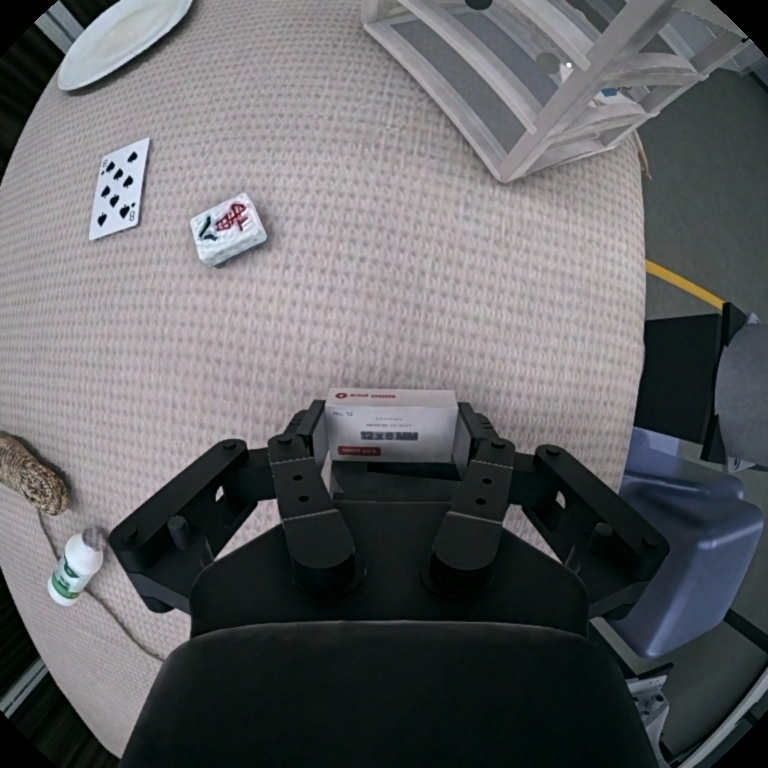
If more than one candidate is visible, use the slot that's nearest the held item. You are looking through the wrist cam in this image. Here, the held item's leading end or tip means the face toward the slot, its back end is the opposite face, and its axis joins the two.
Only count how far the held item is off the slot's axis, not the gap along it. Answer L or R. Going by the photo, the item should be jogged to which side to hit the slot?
R
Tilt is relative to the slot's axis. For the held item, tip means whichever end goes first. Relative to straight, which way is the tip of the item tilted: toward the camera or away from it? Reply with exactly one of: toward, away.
away
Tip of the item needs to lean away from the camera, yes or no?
No
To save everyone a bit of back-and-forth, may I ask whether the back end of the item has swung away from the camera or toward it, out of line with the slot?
Toward
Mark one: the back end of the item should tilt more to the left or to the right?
right
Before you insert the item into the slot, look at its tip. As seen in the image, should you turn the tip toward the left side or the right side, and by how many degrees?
The left side, 6 degrees
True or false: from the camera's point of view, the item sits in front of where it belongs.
True
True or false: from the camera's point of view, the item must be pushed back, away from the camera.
True
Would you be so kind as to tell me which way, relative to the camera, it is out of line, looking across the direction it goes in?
Toward the camera
